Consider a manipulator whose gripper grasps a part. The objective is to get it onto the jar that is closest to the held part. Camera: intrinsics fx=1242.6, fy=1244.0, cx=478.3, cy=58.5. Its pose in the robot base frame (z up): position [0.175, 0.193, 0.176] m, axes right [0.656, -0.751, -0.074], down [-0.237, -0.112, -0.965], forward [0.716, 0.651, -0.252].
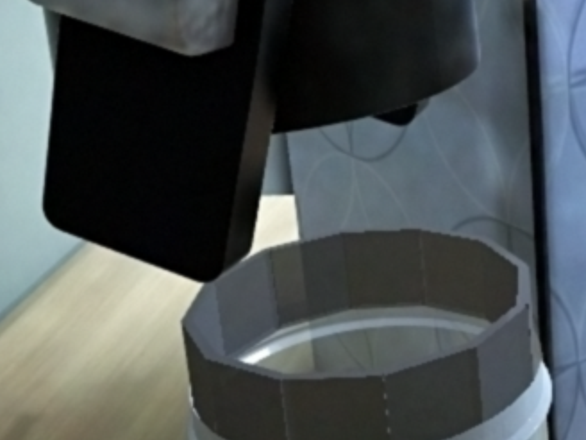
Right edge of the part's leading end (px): (478, 53)
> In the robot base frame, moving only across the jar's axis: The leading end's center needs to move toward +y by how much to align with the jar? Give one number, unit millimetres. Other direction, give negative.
-5.7
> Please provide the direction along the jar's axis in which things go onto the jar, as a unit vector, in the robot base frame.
[0.00, 0.00, -1.00]
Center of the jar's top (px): (359, 292)
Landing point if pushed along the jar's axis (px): (300, 297)
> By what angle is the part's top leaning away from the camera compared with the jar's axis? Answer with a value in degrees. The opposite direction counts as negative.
1
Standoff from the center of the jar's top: 29.4 mm
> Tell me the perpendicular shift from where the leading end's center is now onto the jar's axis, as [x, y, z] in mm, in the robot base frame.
[5.1, -5.7, 0.0]
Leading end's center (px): (274, 79)
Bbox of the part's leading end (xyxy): [59, 32, 480, 143]
